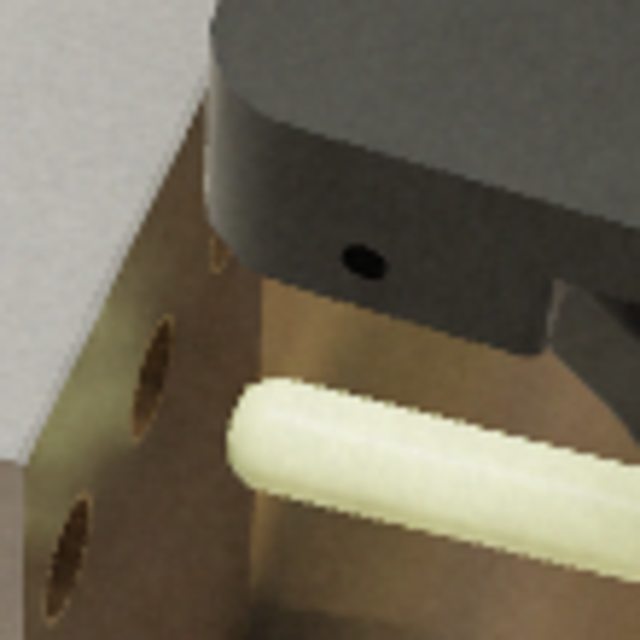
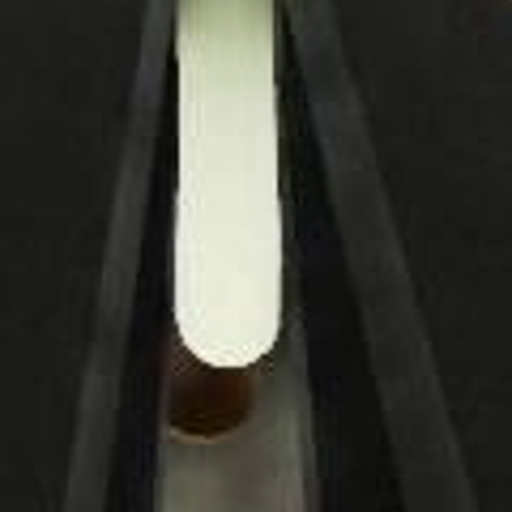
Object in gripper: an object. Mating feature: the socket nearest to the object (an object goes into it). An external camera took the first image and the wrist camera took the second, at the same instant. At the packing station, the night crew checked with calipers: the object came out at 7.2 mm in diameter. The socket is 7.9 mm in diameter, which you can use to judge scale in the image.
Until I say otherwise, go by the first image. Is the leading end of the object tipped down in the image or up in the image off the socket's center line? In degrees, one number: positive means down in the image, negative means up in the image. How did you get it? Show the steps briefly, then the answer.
Leading end at [236, 425]
20 mm back along its center line: [533, 499]
If it were straight, that would be at [533, 511]
The difference has a component of 11.6 px up in the image
At about 15.74 px/mm, that's 11.6 / 15.74 = 0.7 mm
Its tail end leans asin(0.7 / 20) = 2° that way, so its leading end points down in the image
Final answer: 2
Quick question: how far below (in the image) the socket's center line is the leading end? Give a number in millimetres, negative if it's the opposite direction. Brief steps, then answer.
Leading end at [236, 425], socket at [151, 379]
Gap along the axis ≈ 6.4 mm
Pushed straight in, it lands at [142, 398]
Its miss has a component of 21.4 px down in the image
Scale that way ≈ 15.4 px/mm
Offset = 21.4 / 15.4 = 1.4 mm
Final answer: 1.4
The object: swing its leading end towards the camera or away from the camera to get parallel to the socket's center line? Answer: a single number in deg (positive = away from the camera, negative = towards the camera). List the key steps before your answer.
If it were straight, the object would be seen about 79° from end-on
It's seen about 76° from end-on
Its tail end leans 79 - 76 = 3° towards the camera, so its leading end points away from the camera
Final answer: -3
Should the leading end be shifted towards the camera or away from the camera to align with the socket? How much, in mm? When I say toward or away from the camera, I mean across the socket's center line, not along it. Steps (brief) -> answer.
The first image: leading end at [236, 425], socket at [151, 379]
The second image: leading end at [228, 332], socket at [203, 384]
Let g be the gap along the axis, d the offset away from the first image's camera, and s the offset downward in the first image
s ≈ 1.4 mm
In the first image it looks 6.0 mm out along the axis: 0.98 g + 0.21 d = 6.0
In the second image it looks 3.2 mm out along the axis: 0.53 g + 0.7 d + 0.47 s = 3.2
Solving: g = 6.4 mm, d = -1.2 mm
Final answer: 1.2 mm away
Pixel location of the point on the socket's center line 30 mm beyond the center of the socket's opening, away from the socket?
[595, 506]
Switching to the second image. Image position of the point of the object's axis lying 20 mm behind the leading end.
[226, 162]
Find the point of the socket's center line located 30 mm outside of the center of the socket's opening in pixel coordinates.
[197, 106]
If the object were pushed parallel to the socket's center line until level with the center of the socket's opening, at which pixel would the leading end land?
[228, 387]
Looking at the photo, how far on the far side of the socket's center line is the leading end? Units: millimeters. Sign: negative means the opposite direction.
-0.2
